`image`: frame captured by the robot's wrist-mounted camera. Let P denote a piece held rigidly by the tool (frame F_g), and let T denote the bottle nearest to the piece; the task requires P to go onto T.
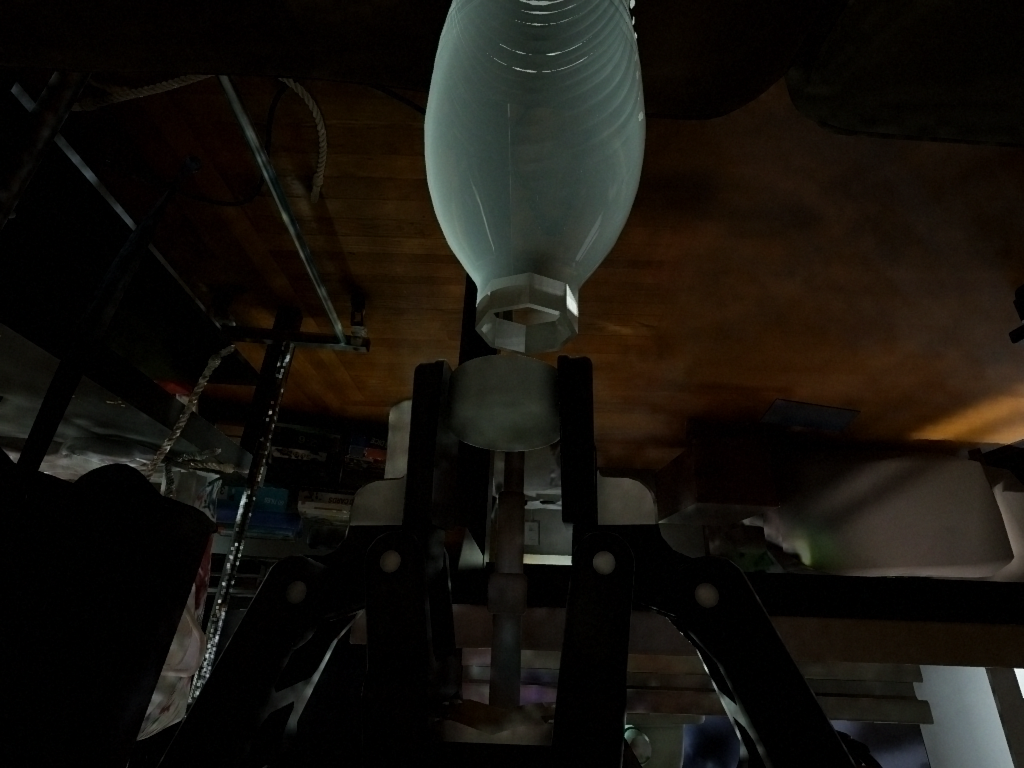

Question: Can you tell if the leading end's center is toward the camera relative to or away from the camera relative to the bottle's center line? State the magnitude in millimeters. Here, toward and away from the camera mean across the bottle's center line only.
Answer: 9 mm away
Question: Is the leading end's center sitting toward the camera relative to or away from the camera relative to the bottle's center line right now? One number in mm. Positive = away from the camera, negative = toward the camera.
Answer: 9
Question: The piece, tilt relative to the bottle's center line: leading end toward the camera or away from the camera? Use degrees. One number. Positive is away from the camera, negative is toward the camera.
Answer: 5
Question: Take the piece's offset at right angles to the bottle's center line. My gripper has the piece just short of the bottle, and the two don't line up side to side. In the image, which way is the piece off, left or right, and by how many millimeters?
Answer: Left, 4 mm
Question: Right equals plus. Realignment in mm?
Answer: 4 mm
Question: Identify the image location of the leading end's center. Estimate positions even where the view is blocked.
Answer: [508, 385]
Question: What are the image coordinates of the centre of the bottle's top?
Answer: [526, 331]
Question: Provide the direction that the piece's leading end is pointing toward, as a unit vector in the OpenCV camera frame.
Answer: [0.04, -0.87, 0.49]
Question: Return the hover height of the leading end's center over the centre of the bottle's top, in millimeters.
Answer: 11
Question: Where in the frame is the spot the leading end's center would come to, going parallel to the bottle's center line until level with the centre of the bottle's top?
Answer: [510, 348]
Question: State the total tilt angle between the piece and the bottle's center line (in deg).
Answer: 5
